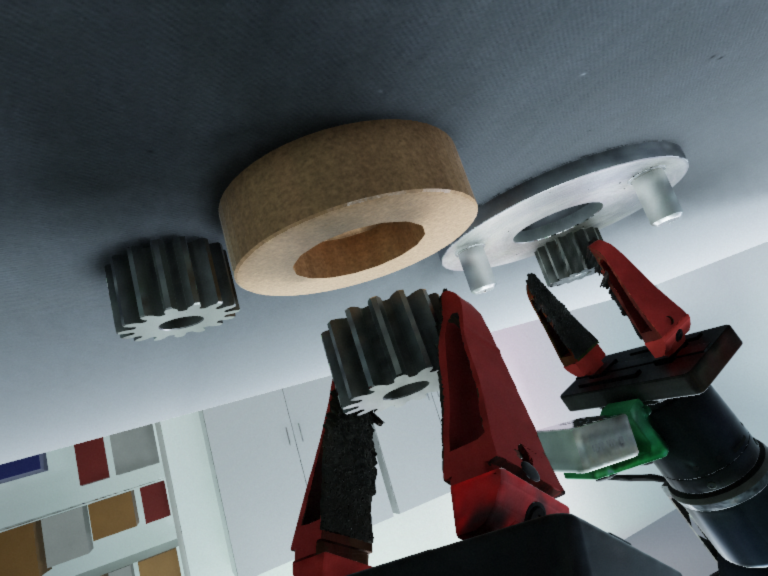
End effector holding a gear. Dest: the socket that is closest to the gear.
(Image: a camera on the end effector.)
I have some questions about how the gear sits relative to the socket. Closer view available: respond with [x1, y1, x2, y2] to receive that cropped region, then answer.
[230, 160, 480, 410]
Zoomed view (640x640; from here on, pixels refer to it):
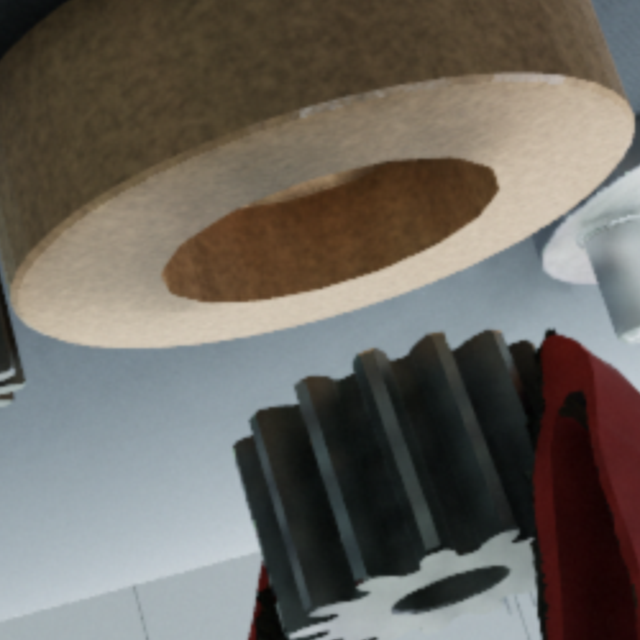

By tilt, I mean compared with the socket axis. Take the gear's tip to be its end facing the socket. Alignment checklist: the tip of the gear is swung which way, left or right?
left

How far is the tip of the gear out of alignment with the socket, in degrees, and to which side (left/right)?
2 degrees, left

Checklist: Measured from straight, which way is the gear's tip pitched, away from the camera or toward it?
The tip is pitched 12° away from the camera.

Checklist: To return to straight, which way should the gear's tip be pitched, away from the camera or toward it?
The tip should be pitched 12° toward the camera.
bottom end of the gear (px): [388, 410]
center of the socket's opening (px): [333, 237]
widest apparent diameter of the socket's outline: 349 px
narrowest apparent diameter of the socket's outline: 107 px
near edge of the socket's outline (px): [314, 178]
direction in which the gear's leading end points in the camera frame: [-0.31, -0.86, 0.41]
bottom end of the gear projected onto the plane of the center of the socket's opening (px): [334, 236]
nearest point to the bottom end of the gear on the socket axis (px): [386, 410]
